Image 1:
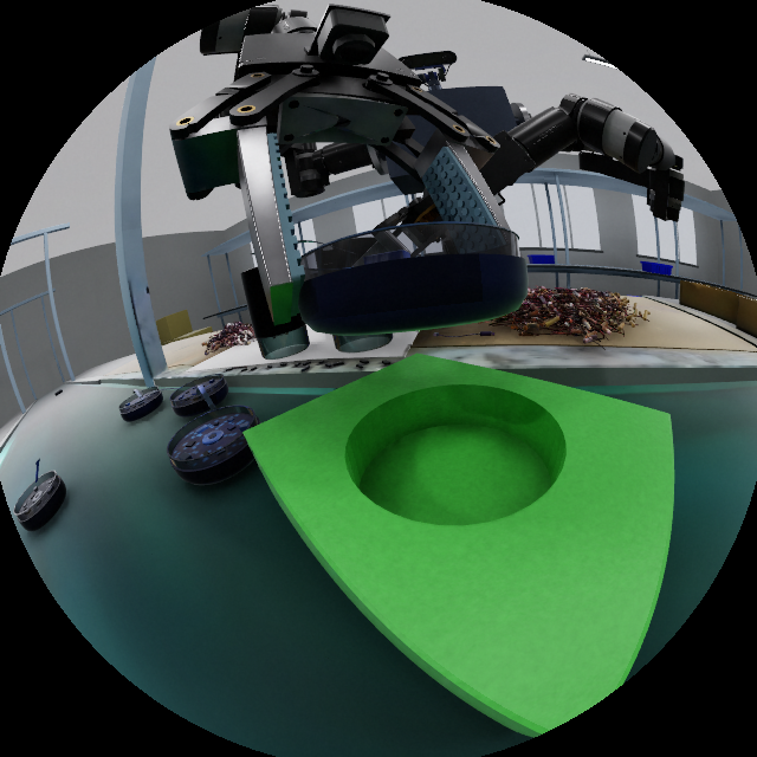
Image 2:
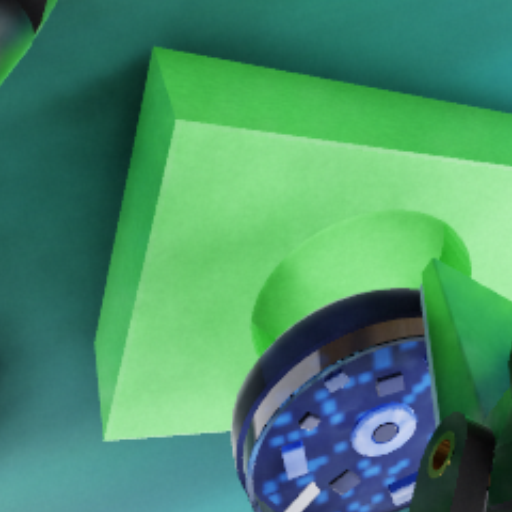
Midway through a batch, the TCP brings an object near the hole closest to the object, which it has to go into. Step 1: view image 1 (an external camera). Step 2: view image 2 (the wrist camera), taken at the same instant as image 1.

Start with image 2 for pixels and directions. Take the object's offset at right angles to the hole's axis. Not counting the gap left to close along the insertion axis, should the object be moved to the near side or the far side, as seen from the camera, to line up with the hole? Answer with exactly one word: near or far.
far

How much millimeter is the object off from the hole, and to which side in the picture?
9.8 mm to the left

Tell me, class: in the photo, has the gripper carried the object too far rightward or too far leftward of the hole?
It has carried it too far leftward.

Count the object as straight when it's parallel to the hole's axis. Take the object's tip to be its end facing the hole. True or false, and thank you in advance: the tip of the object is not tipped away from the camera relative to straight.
False

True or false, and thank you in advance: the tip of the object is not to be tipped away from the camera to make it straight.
True
